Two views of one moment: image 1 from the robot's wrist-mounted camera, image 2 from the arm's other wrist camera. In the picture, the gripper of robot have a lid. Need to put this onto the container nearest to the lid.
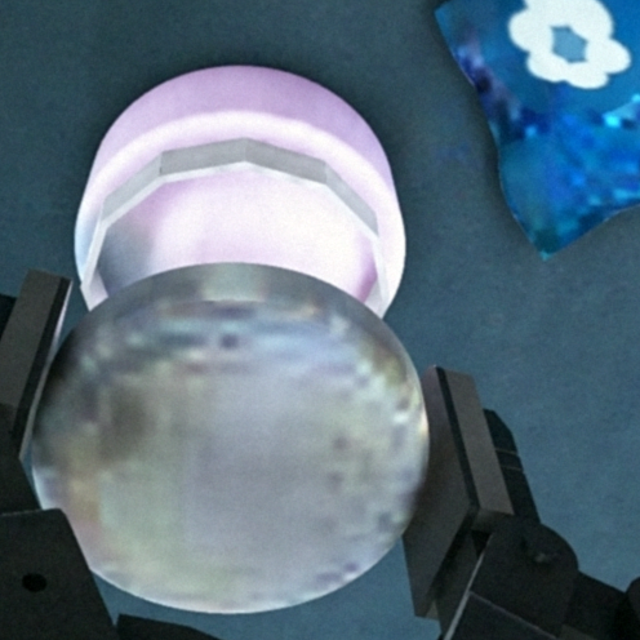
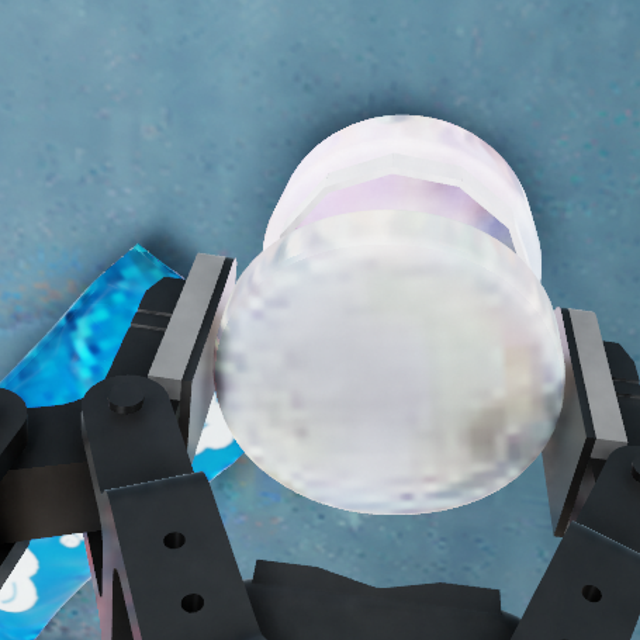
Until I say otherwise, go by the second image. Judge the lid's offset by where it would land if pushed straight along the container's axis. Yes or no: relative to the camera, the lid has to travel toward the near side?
No
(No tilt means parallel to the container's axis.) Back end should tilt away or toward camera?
toward
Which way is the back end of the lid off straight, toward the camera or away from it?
Away from the camera, by 7°.
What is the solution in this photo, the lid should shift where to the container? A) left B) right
B
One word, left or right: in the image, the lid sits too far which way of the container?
left
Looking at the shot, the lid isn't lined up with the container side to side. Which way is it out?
Left
